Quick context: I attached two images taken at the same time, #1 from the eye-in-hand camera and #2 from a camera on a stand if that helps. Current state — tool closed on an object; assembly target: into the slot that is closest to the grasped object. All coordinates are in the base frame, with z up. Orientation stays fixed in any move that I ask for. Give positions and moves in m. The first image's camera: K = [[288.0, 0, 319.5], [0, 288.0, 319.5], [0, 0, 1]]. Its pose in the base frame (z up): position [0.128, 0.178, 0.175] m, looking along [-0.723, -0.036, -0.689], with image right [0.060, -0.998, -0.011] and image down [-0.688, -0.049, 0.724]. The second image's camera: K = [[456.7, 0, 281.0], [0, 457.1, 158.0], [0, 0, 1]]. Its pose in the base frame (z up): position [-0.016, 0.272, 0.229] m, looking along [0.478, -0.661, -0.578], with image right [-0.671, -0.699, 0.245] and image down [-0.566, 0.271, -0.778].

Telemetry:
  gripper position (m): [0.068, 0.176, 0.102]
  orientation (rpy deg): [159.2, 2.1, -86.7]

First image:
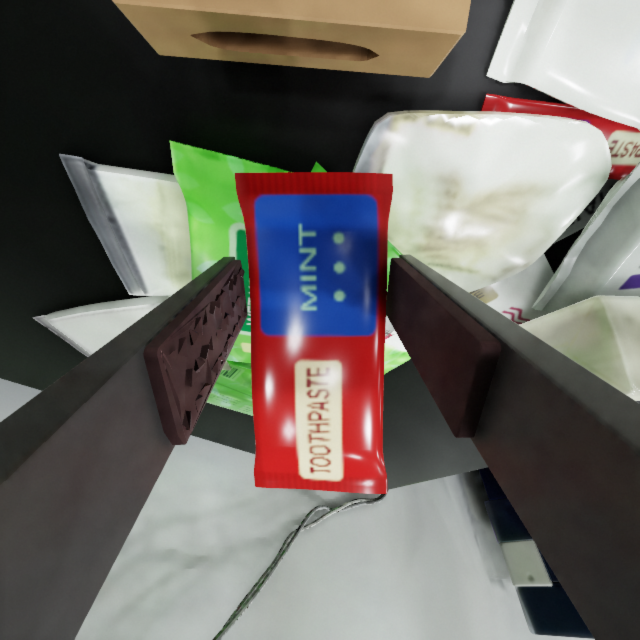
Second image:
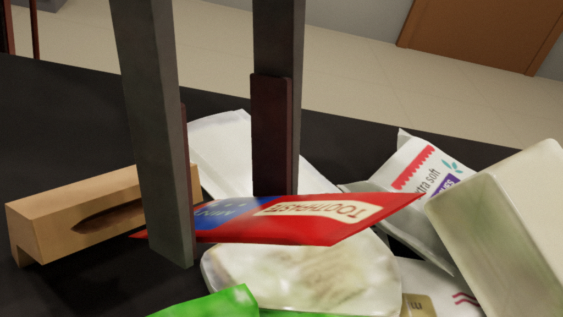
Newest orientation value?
[159.2, 2.1, -86.7]

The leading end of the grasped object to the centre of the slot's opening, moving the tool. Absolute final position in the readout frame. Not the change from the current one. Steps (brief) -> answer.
Now at [0.068, 0.176, 0.102]
Move by [0.026, 0.009, -0.016]
x: 0.068 + 0.026 = 0.094
y: 0.176 + 0.009 = 0.185
z: 0.102 - 0.016 = 0.086
Answer: [0.094, 0.185, 0.086]

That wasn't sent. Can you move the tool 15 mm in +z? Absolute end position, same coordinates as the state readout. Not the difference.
[0.068, 0.176, 0.117]
